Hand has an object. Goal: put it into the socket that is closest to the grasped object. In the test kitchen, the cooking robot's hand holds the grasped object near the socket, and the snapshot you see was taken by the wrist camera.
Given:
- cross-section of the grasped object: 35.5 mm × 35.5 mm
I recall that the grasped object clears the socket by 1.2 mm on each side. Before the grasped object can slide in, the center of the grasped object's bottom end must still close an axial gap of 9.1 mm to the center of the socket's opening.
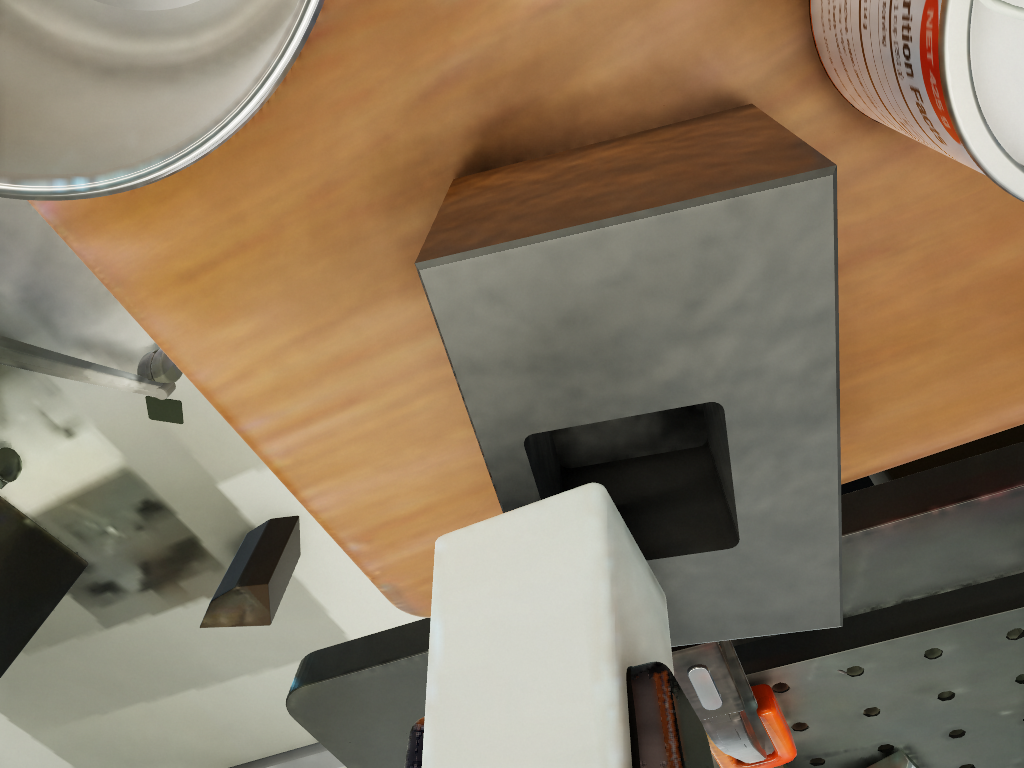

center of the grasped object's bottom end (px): (552, 567)
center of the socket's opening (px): (635, 494)
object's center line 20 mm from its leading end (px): (555, 654)
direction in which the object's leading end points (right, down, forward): [0.03, -0.54, 0.84]
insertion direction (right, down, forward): [0.05, -0.53, 0.85]
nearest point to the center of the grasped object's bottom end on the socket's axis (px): (640, 526)
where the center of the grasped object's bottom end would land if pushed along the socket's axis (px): (552, 534)
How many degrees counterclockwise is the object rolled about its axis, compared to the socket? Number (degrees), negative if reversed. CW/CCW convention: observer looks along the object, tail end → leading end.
12
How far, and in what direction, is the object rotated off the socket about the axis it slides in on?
12 degrees counterclockwise
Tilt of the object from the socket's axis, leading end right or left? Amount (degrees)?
1° left
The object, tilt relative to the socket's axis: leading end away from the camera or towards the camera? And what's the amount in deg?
1° towards
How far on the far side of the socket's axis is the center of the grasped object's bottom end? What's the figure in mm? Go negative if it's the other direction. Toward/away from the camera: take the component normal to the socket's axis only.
10
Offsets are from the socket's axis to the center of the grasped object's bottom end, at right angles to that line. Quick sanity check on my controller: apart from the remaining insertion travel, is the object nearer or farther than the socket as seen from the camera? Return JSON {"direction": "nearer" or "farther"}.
{"direction": "farther"}
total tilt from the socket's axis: 1°
